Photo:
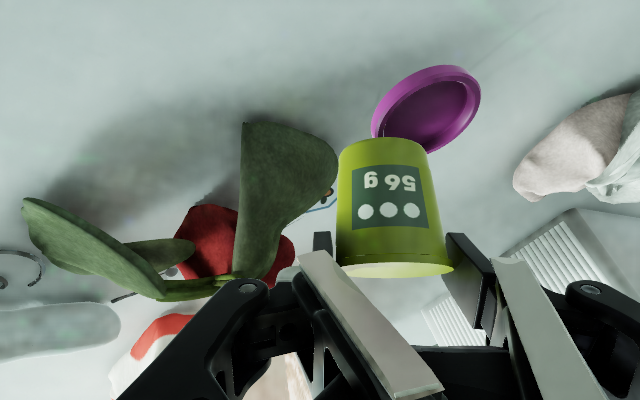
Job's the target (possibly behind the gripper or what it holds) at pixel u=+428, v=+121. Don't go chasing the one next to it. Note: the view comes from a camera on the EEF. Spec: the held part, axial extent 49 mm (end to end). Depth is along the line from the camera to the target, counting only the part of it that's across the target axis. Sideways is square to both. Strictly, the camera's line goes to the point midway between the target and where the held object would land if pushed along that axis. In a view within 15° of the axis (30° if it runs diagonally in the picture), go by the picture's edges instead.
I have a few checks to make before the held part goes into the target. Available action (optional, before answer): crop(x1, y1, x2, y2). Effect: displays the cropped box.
crop(230, 20, 560, 350)
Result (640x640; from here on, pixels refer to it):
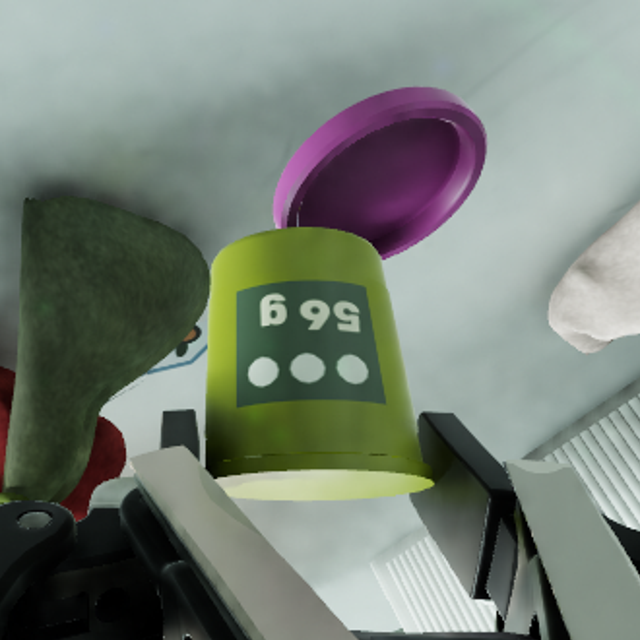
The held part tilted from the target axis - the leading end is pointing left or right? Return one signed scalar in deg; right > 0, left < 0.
23
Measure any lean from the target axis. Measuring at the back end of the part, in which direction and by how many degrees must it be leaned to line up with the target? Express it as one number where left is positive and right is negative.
-23°
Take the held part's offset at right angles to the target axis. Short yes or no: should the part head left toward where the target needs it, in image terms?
No
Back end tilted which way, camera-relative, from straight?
Away from the camera.
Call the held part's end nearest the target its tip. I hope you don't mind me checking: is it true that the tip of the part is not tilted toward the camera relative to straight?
No
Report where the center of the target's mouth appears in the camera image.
[385, 196]
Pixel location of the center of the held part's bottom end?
[294, 262]
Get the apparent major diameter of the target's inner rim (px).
194 px
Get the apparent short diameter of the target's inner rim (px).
109 px
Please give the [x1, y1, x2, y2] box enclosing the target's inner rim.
[298, 119, 473, 260]
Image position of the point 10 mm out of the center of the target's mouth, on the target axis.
[405, 227]
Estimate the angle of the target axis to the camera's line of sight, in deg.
54°
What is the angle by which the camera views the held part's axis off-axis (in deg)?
67°
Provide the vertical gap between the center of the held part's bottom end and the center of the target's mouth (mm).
10 mm
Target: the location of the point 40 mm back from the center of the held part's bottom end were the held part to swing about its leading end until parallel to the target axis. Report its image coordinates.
[370, 413]
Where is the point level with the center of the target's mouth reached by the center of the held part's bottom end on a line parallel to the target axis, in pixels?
[279, 232]
